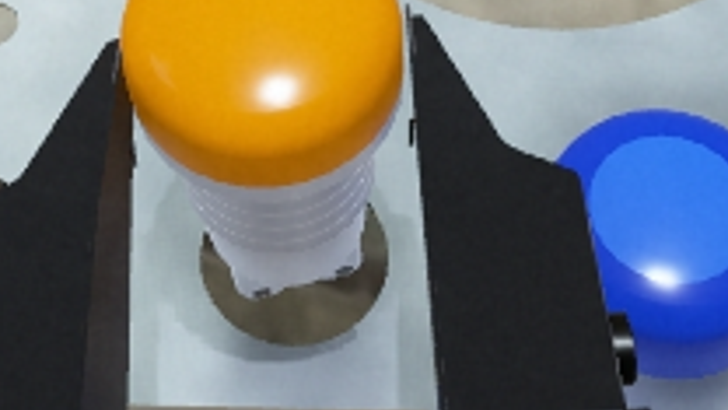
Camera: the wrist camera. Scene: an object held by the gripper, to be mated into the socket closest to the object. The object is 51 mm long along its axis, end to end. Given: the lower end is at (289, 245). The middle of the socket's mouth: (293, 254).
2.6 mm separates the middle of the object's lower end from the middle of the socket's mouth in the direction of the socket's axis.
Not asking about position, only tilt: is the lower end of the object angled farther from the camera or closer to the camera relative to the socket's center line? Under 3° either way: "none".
none
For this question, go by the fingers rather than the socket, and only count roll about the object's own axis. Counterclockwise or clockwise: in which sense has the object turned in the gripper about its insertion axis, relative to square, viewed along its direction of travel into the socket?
Counterclockwise
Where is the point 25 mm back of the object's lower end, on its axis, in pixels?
(275, 137)
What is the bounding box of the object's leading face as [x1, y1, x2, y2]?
[218, 185, 363, 308]
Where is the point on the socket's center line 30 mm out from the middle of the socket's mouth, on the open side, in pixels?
(277, 122)
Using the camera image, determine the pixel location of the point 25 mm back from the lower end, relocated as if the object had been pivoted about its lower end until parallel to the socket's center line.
(276, 135)
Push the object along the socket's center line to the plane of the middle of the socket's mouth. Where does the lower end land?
(291, 256)
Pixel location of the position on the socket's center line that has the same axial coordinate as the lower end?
(292, 243)
